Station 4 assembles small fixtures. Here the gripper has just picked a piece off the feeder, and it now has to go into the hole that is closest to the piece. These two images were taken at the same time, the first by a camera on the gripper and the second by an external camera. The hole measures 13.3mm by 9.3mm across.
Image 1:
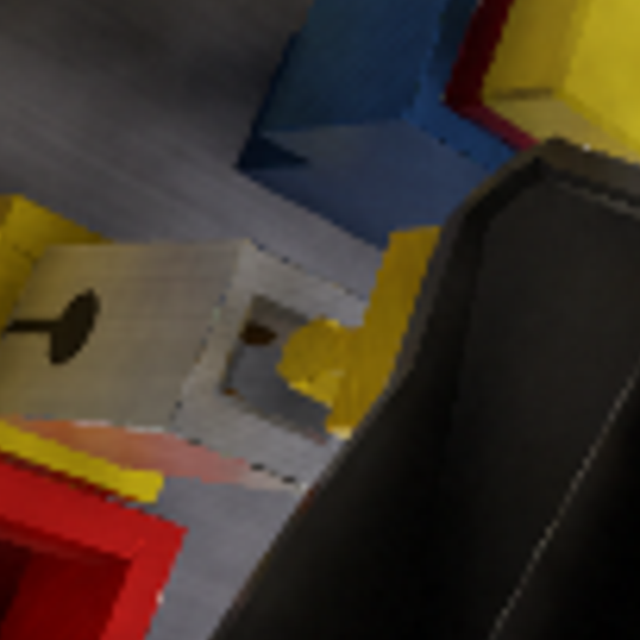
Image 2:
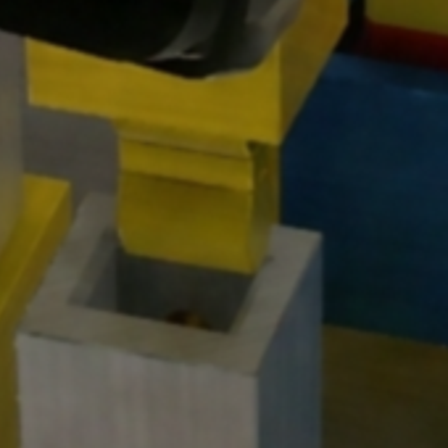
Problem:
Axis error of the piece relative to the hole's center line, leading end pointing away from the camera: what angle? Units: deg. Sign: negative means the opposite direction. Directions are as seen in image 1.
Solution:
1
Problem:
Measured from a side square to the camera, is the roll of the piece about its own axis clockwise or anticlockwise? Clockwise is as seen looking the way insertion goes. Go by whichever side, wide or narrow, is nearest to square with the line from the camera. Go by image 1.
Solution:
clockwise
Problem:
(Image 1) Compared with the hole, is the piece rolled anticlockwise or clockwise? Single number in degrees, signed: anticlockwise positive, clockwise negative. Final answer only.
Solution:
-1
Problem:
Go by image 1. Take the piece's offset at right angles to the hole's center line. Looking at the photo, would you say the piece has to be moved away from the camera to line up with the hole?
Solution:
No
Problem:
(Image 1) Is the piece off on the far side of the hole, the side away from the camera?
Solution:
Yes
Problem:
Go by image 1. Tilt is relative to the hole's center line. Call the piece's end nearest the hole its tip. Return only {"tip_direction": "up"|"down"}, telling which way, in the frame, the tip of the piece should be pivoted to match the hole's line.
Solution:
{"tip_direction": "up"}
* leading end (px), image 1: (326, 373)
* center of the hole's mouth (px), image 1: (290, 370)
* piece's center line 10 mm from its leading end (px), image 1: (383, 371)
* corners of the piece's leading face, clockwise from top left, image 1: (291, 328), (377, 370), (360, 417), (272, 377)
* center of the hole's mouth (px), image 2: (170, 280)
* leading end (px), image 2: (196, 252)
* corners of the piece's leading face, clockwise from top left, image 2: (141, 224), (271, 246), (253, 280), (121, 258)
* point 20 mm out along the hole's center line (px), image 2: (166, 96)
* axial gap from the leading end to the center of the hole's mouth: 0.3 cm
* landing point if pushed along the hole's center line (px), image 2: (197, 280)
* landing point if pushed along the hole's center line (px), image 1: (309, 372)
